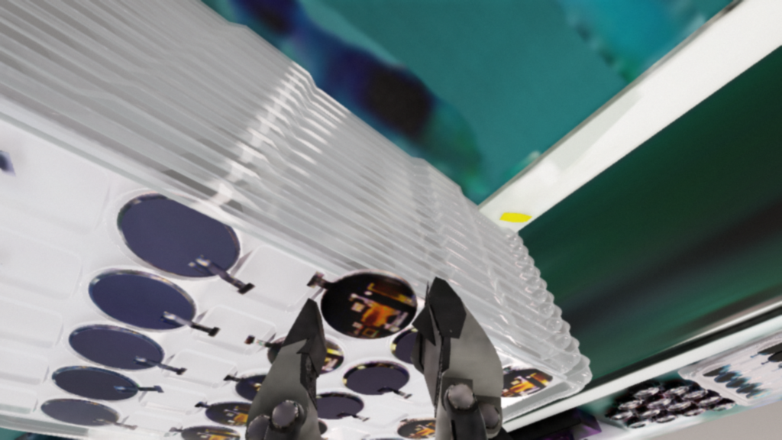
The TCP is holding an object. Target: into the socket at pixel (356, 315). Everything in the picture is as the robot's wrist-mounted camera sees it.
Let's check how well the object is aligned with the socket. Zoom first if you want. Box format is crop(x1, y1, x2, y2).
crop(280, 160, 520, 400)
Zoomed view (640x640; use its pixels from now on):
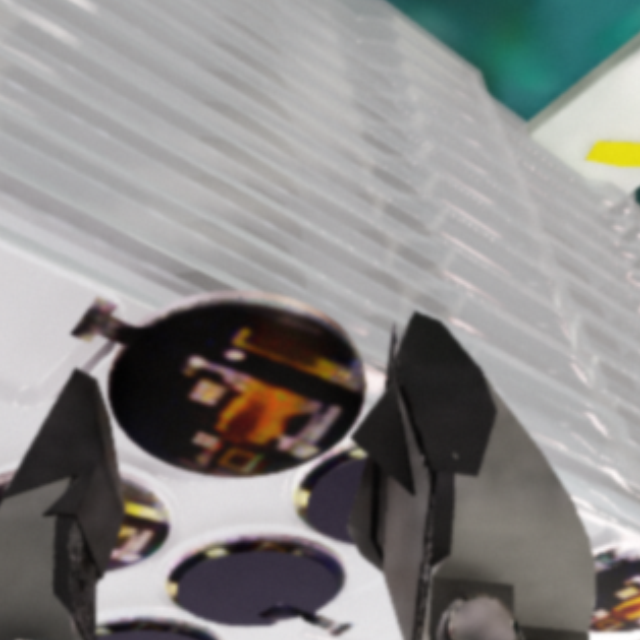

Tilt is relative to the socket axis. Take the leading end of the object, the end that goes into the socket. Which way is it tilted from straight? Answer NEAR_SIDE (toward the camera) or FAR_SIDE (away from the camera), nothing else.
FAR_SIDE

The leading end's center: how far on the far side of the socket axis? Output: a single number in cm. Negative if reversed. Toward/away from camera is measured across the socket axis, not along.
-1.90

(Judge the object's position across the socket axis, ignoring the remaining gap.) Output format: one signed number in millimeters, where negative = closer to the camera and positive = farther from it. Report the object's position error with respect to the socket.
-19.0

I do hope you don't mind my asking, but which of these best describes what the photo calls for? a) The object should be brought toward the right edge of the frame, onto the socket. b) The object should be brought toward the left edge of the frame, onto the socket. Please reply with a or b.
b

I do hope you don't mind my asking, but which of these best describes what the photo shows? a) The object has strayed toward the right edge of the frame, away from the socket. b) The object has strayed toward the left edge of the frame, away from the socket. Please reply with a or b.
a

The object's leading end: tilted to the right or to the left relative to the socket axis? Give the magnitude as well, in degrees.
1.3° right

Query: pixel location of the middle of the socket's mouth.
x=204, y=415

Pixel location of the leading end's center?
x=238, y=383

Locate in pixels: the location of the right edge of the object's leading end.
x=364, y=385

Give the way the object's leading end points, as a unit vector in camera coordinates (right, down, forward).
[-0.04, -0.55, 0.84]

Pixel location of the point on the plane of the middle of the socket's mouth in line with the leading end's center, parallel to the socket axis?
x=238, y=354
